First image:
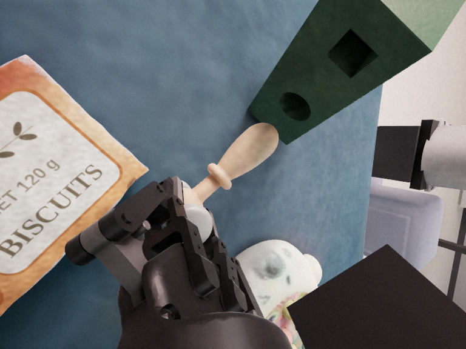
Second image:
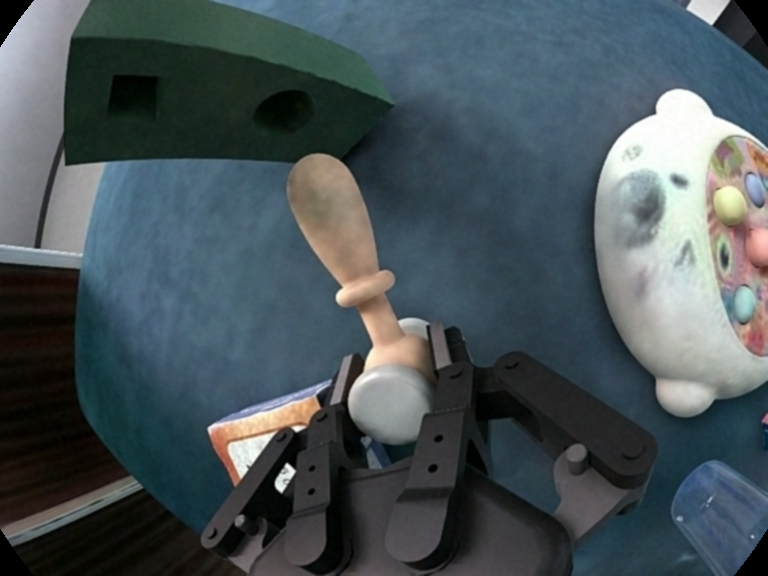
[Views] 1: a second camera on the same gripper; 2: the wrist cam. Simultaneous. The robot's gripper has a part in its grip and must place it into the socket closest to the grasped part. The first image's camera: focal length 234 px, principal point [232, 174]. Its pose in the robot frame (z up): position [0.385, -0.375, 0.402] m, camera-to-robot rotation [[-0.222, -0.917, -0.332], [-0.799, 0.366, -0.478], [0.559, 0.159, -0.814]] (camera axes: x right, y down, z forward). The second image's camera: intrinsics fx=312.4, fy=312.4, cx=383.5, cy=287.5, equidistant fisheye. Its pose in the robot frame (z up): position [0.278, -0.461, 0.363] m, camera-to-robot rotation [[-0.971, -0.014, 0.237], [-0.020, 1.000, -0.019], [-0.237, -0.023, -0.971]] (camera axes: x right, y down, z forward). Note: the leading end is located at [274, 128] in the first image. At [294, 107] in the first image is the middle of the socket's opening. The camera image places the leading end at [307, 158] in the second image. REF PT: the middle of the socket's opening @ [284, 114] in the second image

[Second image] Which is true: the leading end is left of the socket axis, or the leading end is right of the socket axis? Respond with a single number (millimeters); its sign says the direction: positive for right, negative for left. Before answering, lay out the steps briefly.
Leading end at [307, 158], socket at [284, 114]
Gap along the axis ≈ 28.1 mm
Pushed straight in, it lands at [290, 118]
Its miss has a component of 4.6 px right
Scale that way ≈ 2.01 px/mm
Offset = 4.6 / 2.01 = 2.3 mm
Final answer: +2.3

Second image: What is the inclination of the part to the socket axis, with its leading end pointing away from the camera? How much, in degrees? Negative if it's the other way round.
-12

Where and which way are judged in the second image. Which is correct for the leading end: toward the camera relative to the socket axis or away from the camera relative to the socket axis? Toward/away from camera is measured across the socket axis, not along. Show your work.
The second image: leading end at [307, 158], socket at [284, 114]
The first image: leading end at [274, 128], socket at [294, 107]
Let g be the gap along the axis, d the offset away from the second image's camera, and s the offset to the right in the second image
s ≈ 2.3 mm
In the second image it looks 23.3 mm out along the axis: 0.73 g + 0.69 d - 0.01 s = 23.3
In the first image it looks -1.6 mm across the axis (right is positive): -0.75 d + 0.66 s = -1.6
Solving: g = 28.0 mm, d = 4.2 mm
Final answer: Away
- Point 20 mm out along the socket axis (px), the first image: [282, 121]
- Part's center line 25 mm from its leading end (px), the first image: [254, 146]
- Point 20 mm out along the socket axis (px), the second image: [295, 142]
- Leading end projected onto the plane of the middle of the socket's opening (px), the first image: [291, 108]

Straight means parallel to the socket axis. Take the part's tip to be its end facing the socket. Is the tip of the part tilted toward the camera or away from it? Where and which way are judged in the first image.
toward

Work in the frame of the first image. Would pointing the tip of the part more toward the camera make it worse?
Yes
